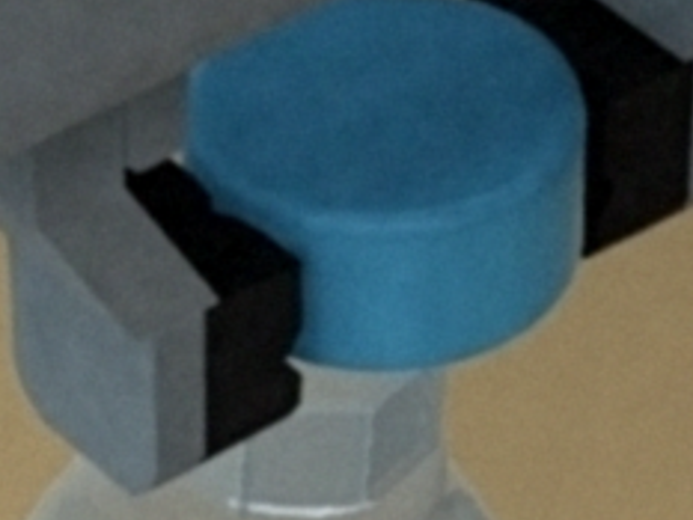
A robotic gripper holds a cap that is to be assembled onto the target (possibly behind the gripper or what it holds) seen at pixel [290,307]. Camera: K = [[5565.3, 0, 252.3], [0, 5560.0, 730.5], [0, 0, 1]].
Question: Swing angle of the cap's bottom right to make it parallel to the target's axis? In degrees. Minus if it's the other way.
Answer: -4.8
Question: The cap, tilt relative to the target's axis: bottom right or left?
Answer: Right
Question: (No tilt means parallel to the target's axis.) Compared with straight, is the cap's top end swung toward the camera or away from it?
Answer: The top end is swung away from the camera.
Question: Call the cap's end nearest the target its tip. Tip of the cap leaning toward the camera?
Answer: Yes
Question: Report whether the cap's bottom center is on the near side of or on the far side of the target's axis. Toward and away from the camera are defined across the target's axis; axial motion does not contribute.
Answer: Far side
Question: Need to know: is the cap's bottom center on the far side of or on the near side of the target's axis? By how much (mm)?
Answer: 3.5 mm to the far side
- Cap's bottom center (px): [383, 254]
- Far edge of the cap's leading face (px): [394, 135]
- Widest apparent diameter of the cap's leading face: 397 px
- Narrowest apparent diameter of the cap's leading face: 243 px
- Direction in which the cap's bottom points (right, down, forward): [0.02, 0.73, 0.68]
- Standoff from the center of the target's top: 3.2 mm
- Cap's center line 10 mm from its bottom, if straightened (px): [392, 157]
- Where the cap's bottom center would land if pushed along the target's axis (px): [380, 284]
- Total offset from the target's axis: 7.7 mm
